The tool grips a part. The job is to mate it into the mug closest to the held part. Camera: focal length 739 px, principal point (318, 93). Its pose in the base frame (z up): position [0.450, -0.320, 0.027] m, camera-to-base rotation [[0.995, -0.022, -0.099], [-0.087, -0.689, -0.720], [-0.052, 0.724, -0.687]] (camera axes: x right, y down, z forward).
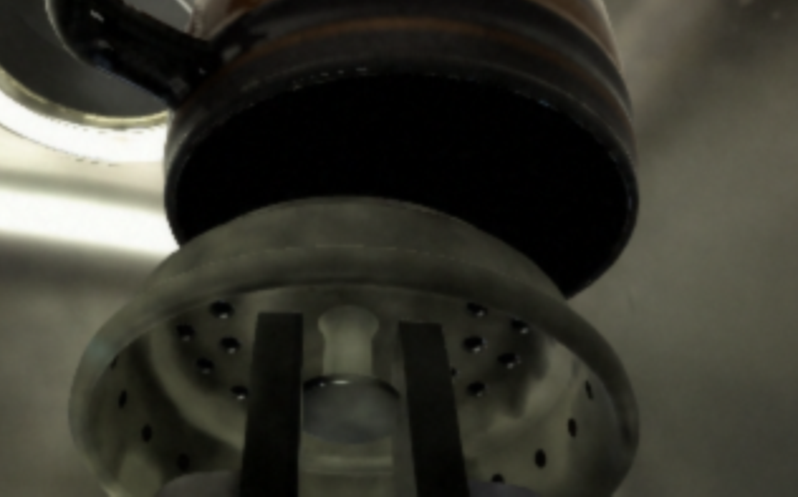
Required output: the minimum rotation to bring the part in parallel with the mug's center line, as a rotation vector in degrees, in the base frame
[10, -1, 0]
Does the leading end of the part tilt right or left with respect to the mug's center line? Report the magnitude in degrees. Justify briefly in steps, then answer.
Leading end at (349, 323)
20 mm back along its center line: (347, 434)
If it were straight, that would be at (346, 445)
The difference has a component of 2.1 px right
At about 6.58 px/mm, that's 2.1 / 6.58 = 0.3 mm
Its tail end leans asin(0.3 / 20) = 1° that way, so its leading end points left
Answer: 1 degree left
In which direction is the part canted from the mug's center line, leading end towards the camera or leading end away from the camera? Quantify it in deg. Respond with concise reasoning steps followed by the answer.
If it were straight, the part would be seen about 64° from end-on
It's seen about 53° from end-on
Its tail end leans 64 - 53 = 11° towards the camera, so its leading end points away from the camera
Answer: 11 degrees away
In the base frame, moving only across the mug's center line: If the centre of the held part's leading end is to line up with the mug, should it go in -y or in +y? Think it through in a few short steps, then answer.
Move right ≈ 8.3 mm, along [1.00, -0.03, 0.00]
Move away from the camera ≈ -4.2 mm, along [-0.03, -1.00, 0.00]
y: 8.3 × -0.03 + -4.2 × -1.0 = 4.0 mm
Answer: +y
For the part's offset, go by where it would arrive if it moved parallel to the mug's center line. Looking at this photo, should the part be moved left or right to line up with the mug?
It should be moved right.
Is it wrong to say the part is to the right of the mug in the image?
Yes
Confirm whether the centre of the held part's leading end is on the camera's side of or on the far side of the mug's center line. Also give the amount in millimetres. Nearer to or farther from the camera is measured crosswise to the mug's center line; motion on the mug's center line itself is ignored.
4.2 mm to the far side
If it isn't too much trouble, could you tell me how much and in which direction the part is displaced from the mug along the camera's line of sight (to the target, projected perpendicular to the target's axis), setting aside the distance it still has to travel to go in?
4.2 mm away from the camera
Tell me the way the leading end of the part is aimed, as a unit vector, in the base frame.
[-0.02, -0.18, -0.98]
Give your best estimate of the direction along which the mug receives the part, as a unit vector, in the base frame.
[0.00, 0.00, -1.00]
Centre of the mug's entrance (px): (396, 232)
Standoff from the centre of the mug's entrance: 15.7 mm
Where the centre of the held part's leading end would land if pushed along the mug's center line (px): (351, 244)
